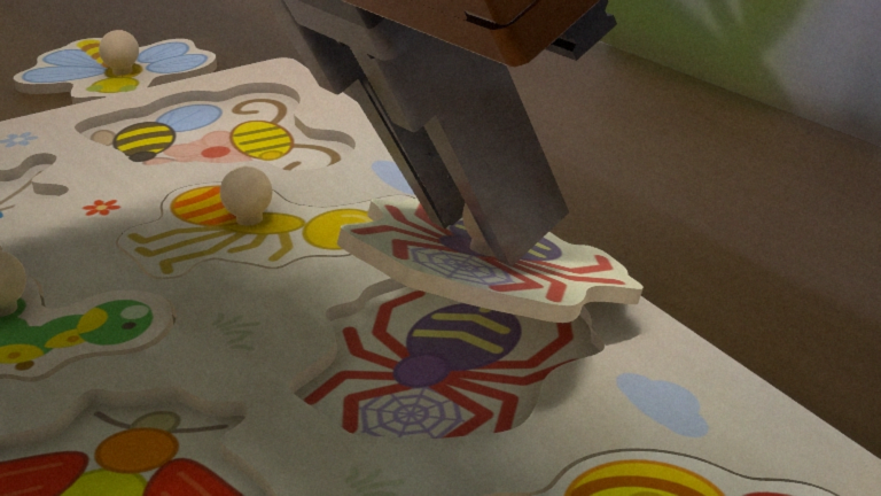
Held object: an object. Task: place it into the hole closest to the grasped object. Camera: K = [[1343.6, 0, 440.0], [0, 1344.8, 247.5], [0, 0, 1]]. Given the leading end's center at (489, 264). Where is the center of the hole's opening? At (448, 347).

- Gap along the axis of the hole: 16 mm
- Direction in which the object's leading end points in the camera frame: [-0.25, 0.94, 0.25]
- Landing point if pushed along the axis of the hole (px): (492, 333)
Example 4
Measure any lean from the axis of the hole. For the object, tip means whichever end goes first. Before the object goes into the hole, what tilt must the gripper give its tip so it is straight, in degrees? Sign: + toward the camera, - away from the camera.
-13°
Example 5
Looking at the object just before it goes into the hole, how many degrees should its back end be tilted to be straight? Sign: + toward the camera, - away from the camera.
+13°
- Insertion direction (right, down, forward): [0.05, 0.88, 0.47]
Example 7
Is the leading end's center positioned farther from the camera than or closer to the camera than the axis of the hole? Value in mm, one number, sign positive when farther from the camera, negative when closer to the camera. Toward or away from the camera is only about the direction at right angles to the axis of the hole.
5
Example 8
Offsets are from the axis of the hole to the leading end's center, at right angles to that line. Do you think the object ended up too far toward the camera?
No
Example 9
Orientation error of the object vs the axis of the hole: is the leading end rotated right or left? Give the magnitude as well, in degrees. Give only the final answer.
17 degrees left
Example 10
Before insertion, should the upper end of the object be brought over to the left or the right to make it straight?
left
